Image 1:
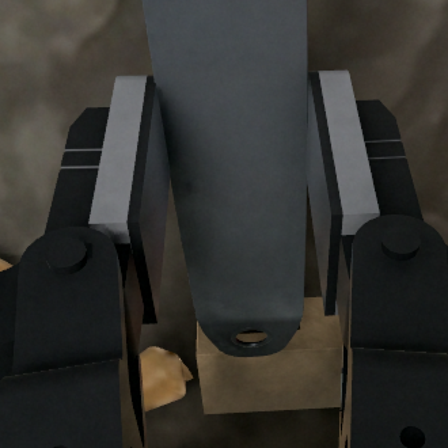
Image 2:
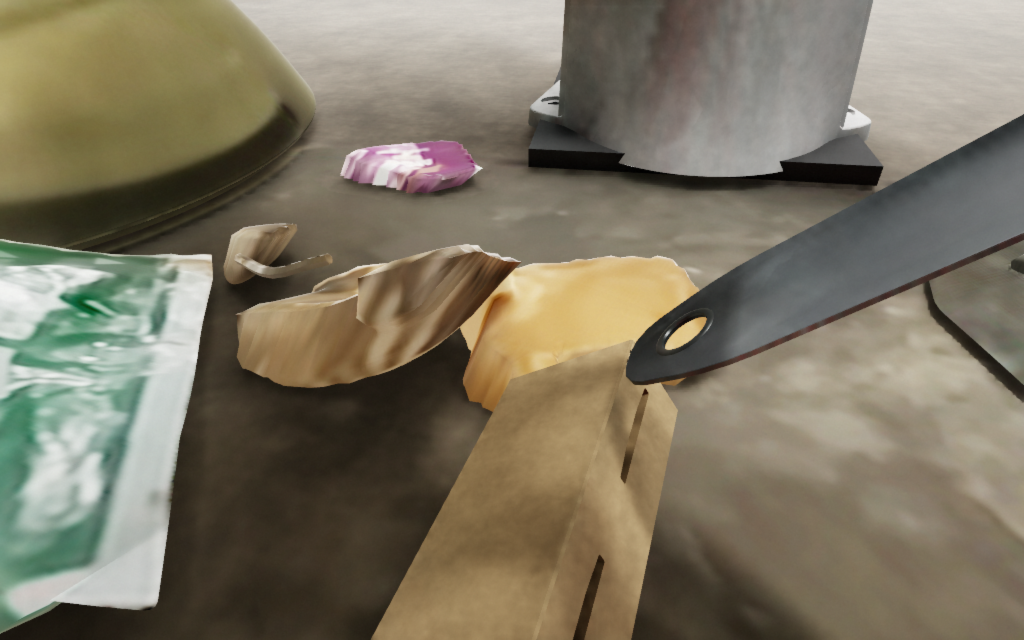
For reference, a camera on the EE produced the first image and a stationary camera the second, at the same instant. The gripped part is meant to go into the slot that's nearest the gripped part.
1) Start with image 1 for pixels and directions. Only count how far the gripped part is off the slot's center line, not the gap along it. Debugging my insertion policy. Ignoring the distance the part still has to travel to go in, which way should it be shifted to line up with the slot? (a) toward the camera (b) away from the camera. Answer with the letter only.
b
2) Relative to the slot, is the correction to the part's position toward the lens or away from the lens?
Away from the lens
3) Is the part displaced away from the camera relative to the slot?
No
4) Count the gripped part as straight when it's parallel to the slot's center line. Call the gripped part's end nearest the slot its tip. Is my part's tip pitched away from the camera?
Yes.
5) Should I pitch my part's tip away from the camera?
No.
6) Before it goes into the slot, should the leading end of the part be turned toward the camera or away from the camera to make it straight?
toward
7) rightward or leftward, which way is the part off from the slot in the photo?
leftward
